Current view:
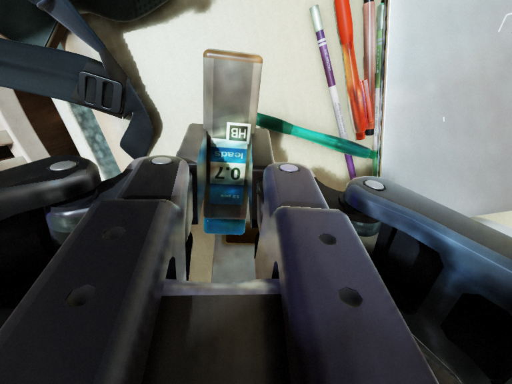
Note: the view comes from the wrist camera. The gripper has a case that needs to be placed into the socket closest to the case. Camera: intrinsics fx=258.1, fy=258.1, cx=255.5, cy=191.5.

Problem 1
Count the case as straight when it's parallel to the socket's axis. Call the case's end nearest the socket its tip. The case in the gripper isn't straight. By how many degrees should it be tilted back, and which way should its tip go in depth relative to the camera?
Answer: 12°, tip away from the camera
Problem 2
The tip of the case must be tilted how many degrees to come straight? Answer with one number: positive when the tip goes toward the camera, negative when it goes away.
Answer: -12°
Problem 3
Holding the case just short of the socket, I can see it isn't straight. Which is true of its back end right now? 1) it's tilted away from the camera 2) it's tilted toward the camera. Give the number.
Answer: 1
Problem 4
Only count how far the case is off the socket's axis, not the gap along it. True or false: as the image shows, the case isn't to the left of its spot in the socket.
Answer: False
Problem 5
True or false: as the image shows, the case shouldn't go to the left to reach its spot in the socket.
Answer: True
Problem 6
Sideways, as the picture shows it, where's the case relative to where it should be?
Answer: Too far left
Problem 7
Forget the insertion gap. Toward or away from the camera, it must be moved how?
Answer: Away from the camera
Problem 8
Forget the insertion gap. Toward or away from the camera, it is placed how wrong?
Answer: Too much toward the camera
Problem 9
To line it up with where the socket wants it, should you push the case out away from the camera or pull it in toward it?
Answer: Push out
